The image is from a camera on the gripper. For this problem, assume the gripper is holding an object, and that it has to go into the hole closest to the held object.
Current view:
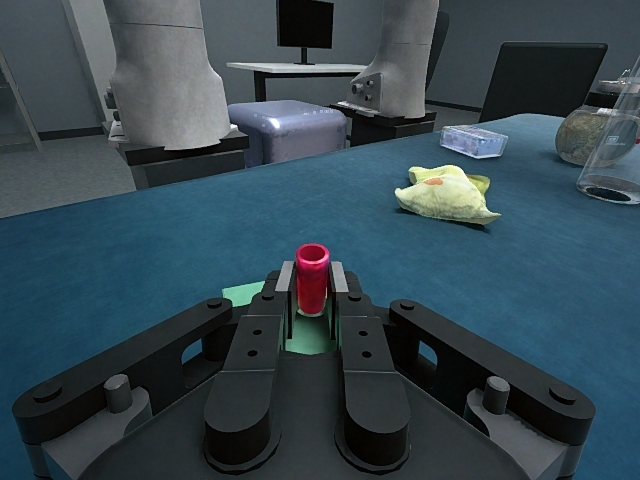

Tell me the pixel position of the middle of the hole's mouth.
[311, 304]

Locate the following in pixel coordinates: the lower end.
[311, 304]

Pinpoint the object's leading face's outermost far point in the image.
[312, 295]

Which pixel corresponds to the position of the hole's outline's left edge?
[294, 303]

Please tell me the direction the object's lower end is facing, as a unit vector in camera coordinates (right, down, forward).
[-0.02, 0.82, 0.58]

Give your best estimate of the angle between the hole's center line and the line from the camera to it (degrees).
47°

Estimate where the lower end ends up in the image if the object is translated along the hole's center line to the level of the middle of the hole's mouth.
[311, 307]

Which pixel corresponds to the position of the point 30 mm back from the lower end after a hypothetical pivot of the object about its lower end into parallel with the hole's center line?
[313, 259]

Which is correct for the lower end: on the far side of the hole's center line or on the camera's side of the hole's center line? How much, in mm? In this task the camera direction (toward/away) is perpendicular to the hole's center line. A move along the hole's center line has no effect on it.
Camera's side, 2.8 mm

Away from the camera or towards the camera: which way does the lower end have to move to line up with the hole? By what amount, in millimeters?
Away, 2.8 mm

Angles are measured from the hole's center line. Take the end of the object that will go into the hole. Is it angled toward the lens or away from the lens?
Away from the lens

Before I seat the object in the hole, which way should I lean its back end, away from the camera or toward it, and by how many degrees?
Away from the camera, by 4 degrees.
